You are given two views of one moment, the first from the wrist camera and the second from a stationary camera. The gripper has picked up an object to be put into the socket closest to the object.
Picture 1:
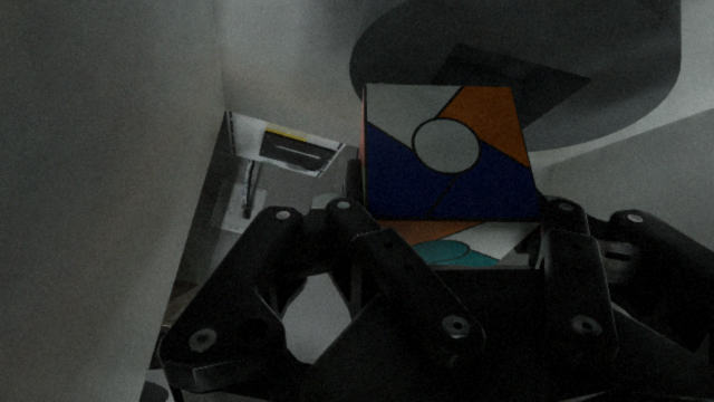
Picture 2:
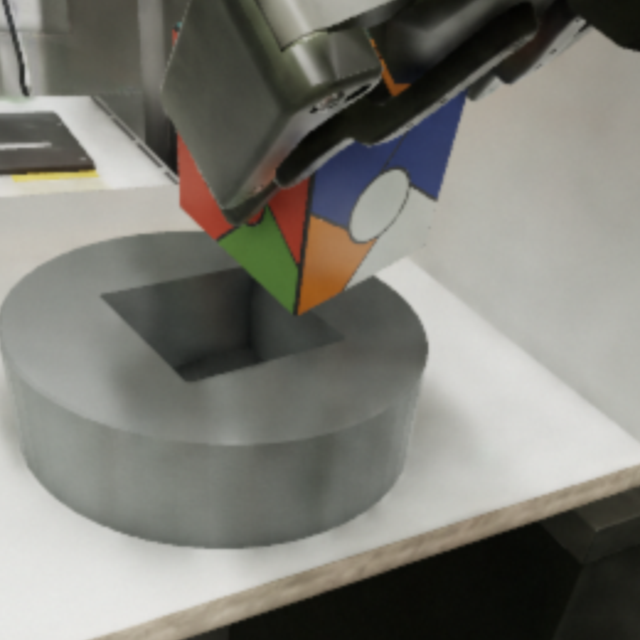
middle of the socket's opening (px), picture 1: (491, 95)
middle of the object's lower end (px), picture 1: (424, 130)
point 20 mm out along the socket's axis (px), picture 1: (487, 134)
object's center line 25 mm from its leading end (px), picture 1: (429, 178)
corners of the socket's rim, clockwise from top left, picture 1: (456, 42), (594, 79), (516, 133), (414, 108)
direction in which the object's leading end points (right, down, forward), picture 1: [0.00, -0.89, 0.46]
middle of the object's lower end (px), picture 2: (304, 228)
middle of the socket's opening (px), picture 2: (223, 317)
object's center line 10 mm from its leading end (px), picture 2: (307, 202)
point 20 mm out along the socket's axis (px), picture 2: (223, 258)
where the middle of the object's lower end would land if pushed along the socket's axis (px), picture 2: (298, 301)
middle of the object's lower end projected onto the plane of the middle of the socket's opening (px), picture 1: (432, 79)

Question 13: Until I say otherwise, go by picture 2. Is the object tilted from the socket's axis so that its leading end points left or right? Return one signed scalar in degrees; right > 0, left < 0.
-1

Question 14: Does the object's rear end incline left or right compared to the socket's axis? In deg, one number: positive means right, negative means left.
+1

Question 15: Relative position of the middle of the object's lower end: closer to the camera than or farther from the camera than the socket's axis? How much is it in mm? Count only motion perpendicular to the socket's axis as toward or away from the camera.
16 mm farther

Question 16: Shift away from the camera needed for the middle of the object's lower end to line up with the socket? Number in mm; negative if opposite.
-16

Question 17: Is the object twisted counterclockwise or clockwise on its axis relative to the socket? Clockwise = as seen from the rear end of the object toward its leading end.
counterclockwise

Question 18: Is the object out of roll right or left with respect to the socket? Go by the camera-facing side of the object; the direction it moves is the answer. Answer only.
right

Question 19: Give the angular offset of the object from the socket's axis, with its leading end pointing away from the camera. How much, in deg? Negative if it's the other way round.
+17

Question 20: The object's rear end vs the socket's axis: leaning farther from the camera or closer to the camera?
closer

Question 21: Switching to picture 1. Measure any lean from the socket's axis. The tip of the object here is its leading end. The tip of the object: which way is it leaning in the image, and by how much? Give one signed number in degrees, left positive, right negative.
13°
